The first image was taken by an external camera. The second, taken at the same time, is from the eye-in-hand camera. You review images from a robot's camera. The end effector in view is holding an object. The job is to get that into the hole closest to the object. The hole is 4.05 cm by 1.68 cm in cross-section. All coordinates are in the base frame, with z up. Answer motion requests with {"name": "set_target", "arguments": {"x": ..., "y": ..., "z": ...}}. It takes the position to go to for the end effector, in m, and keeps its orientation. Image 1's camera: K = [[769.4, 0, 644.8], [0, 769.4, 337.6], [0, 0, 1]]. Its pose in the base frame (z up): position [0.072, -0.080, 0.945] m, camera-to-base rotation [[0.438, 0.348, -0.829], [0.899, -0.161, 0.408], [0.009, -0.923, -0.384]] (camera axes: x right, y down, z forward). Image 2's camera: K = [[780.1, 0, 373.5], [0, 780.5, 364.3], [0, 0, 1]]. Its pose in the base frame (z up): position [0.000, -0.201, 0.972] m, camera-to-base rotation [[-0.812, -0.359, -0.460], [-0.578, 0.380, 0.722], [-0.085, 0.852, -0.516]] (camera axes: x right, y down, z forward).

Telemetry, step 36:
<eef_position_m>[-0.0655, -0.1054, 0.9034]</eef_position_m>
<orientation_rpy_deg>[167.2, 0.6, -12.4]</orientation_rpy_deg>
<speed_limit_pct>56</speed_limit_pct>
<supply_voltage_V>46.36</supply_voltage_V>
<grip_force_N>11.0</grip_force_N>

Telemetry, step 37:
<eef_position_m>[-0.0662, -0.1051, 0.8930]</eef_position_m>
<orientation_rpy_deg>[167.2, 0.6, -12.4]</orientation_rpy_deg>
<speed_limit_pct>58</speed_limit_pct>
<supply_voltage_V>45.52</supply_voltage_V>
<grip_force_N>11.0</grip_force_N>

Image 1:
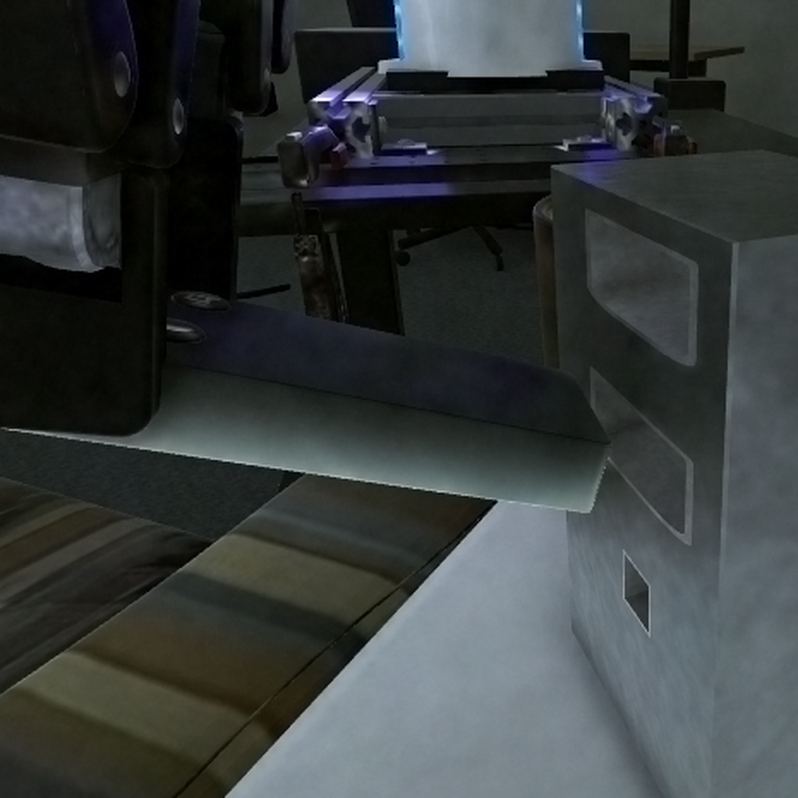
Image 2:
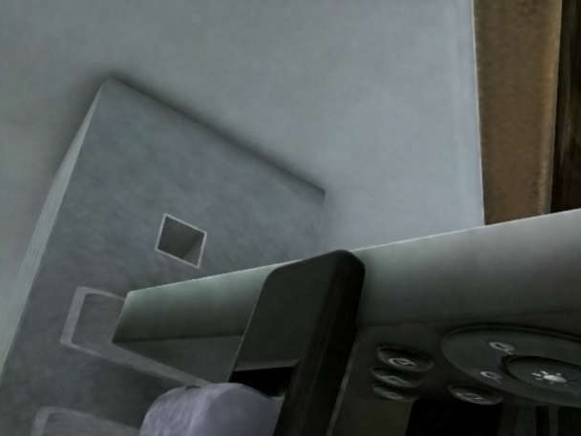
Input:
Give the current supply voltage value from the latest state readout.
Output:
45.52 V
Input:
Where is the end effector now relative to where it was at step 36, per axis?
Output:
[-0.0007, 0.0003, -0.0104]
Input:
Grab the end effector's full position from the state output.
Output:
[-0.0662, -0.1051, 0.8930]
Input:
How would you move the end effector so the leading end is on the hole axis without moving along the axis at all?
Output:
{"name": "set_target", "arguments": {"x": -0.0611, "y": -0.1051, "z": 0.8909}}
